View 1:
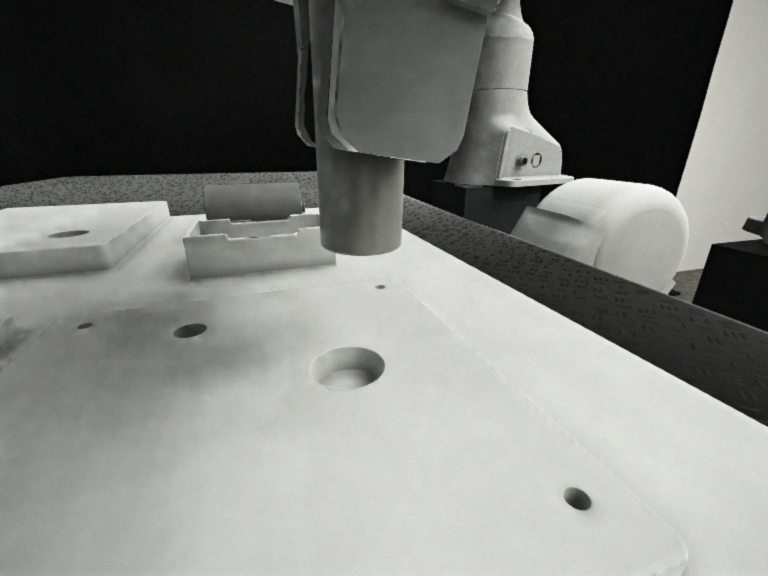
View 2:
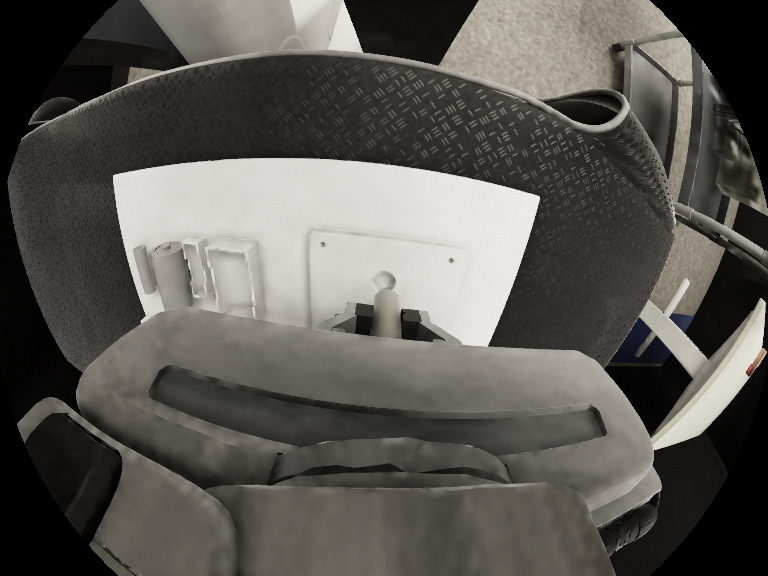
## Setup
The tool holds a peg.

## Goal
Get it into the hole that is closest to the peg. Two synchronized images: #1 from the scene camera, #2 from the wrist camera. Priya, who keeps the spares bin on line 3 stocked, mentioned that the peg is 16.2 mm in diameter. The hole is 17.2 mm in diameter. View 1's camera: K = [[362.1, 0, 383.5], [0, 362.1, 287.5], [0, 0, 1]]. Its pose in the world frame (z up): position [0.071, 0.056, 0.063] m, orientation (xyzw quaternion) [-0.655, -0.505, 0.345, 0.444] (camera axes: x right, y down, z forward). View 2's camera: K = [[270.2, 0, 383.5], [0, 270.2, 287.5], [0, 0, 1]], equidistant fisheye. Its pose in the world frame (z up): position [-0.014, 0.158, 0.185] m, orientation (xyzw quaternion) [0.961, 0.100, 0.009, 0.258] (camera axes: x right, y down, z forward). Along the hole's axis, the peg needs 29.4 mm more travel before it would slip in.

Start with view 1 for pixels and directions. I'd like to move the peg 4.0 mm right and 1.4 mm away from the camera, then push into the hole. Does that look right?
No. That move goes the wrong way. Move the peg 4.0 mm left and 1.4 mm away from the camera. Then slide it straight in.
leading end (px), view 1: [361, 245]
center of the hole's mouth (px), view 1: [347, 365]
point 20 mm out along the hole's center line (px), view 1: [343, 286]
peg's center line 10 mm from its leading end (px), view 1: [361, 194]
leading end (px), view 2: [386, 300]
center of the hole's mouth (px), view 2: [383, 282]
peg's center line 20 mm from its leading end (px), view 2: [386, 319]
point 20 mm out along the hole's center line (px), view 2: [382, 296]
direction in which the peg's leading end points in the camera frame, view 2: [0.02, -0.48, 0.87]
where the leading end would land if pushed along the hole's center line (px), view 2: [387, 278]
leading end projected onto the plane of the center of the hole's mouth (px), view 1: [364, 367]
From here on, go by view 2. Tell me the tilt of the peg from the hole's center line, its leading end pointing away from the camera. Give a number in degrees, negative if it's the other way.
1
